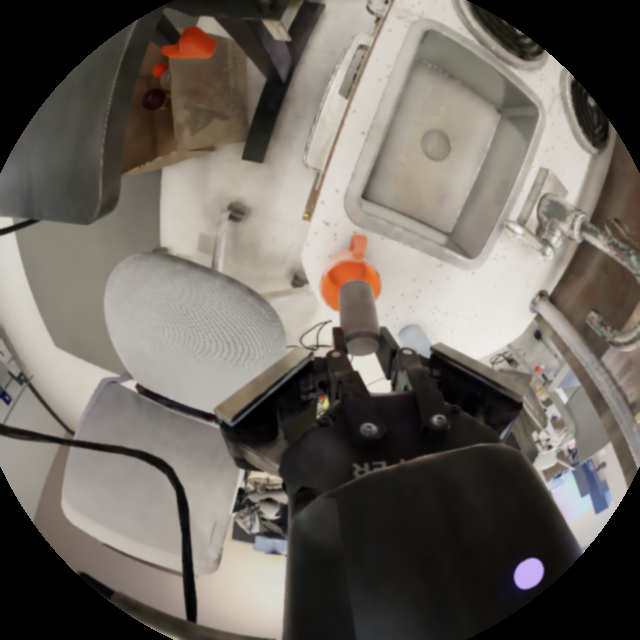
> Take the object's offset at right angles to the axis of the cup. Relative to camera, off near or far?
Near

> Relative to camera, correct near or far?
Far

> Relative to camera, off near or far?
Near

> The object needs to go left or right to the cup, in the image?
Left

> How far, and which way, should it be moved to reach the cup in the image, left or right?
3.3 mm left

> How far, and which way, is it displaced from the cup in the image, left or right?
3.3 mm right

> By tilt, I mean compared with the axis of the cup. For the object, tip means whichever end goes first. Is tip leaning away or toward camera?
toward

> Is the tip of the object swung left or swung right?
It's swung right.
